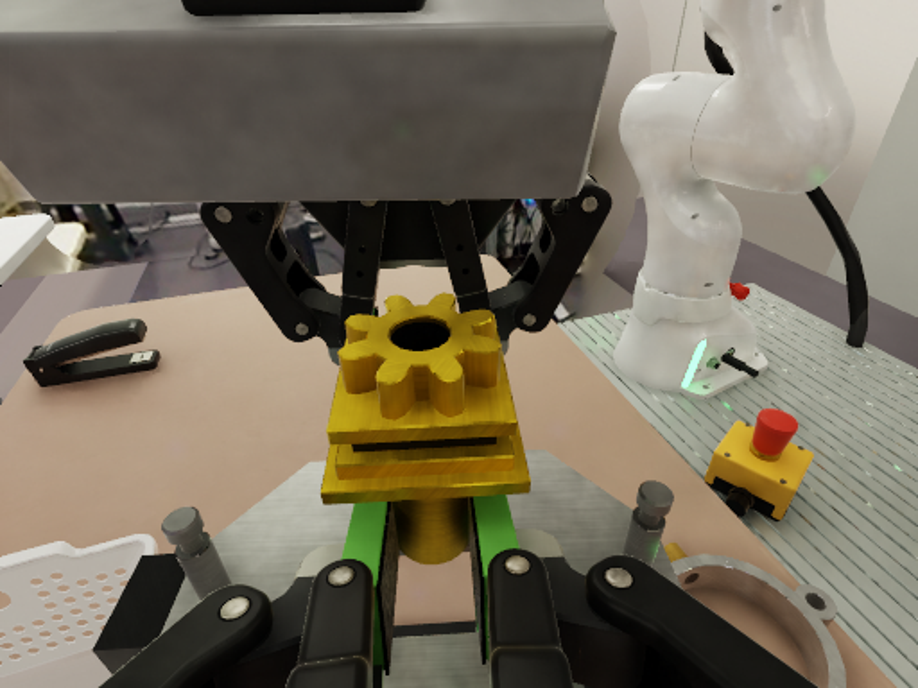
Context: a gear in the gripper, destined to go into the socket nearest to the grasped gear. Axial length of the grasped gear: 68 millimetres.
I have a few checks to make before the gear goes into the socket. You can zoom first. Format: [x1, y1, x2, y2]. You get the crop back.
[90, 118, 660, 688]
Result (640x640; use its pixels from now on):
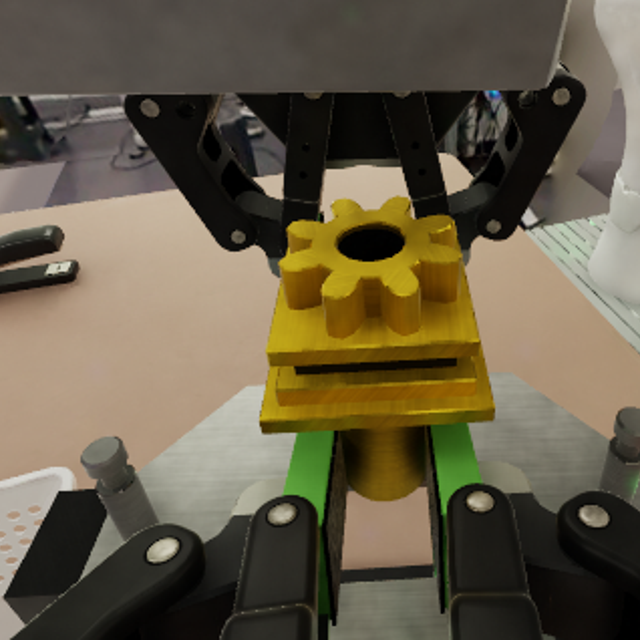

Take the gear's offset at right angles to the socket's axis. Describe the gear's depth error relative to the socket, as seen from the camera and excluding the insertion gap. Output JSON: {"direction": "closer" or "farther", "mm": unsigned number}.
{"direction": "closer", "mm": 6.6}

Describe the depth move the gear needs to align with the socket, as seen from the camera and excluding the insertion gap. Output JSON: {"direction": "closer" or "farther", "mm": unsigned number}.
{"direction": "farther", "mm": 6.6}

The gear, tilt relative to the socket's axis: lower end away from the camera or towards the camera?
away

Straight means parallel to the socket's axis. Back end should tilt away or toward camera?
away

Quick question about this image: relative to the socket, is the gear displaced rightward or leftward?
It's displaced rightward.

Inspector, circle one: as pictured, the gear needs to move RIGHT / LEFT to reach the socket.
Left
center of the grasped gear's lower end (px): [386, 461]
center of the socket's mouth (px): [380, 517]
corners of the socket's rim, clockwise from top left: [323, 467], [436, 460], [448, 576], [312, 585]
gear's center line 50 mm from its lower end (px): [375, 313]
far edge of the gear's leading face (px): [382, 425]
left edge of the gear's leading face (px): [342, 466]
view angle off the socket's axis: 32°
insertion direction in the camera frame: [0.02, 0.84, 0.55]
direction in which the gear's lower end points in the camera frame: [0.01, 0.81, 0.58]
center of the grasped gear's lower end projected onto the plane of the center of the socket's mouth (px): [391, 537]
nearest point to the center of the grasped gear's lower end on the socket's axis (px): [373, 441]
